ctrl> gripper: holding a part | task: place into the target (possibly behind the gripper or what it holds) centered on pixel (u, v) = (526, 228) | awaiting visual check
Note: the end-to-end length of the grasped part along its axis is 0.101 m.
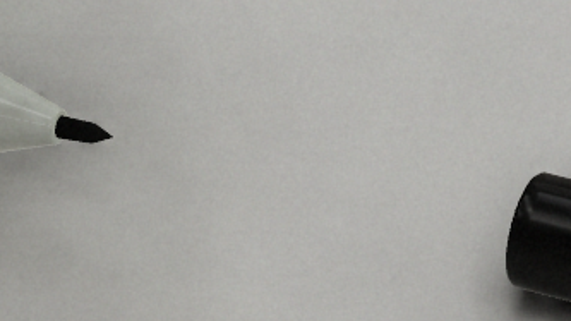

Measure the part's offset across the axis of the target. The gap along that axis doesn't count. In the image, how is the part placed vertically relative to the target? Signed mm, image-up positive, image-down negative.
-1 mm
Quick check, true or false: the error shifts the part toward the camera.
True
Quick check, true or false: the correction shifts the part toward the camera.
False
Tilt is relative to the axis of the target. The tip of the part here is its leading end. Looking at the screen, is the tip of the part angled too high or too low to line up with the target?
Too high
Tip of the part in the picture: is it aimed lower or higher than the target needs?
higher
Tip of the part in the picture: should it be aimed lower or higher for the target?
lower
